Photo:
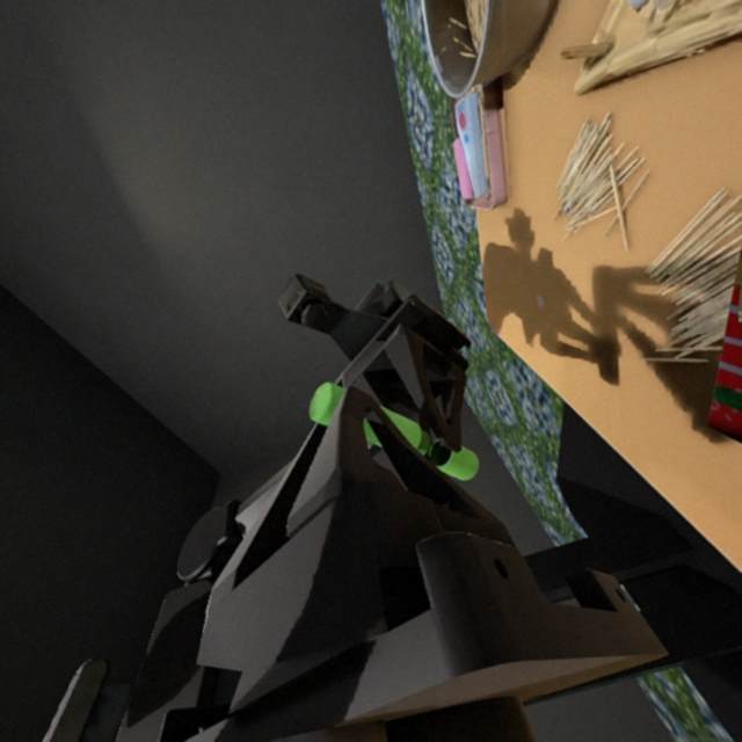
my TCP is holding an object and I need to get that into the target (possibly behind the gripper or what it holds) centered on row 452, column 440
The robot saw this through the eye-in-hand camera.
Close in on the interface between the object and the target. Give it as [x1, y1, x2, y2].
[380, 390, 500, 510]
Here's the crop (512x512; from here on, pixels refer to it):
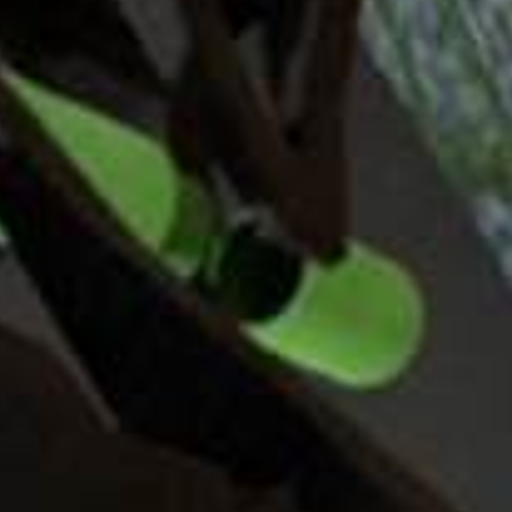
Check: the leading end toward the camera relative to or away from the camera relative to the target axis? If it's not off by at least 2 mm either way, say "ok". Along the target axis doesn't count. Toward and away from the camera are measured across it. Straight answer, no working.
ok
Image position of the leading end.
(172, 229)
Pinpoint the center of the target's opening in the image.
(259, 268)
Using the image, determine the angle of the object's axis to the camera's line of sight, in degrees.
45 degrees
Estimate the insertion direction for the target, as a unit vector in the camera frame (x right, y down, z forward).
[0.77, 0.45, 0.46]
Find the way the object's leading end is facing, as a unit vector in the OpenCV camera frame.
[0.75, 0.41, 0.52]
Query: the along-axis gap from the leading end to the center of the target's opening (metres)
0.017 m
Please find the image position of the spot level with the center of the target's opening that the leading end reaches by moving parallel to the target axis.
(257, 271)
